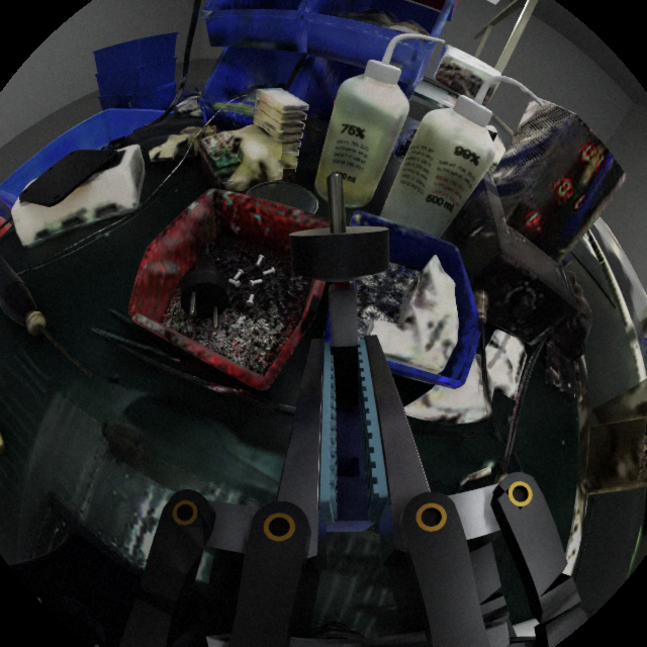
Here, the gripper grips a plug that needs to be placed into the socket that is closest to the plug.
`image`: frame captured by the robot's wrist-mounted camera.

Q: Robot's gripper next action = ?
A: Swing the plug's back end 12 degrees right and 13 degrees towards the camera, pivoting on its leading end. Turn it 2 degrees counterclockwise, as seen from its back end. Move the plug 2.2 mm away from the camera. Then push it straight in.
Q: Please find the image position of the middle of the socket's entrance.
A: (346, 401)
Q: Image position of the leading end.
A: (347, 400)
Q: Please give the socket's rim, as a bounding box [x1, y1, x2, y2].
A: [333, 390, 360, 412]
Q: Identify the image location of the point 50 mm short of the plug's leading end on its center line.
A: (342, 283)
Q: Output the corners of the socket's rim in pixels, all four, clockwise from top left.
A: (333, 390), (358, 391), (360, 412), (333, 411)
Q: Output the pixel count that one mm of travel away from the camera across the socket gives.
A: 1.9
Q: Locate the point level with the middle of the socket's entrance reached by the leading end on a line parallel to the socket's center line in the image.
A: (346, 405)
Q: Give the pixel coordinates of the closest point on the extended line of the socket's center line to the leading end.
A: (347, 396)
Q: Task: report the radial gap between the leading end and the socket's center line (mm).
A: 2.2 mm
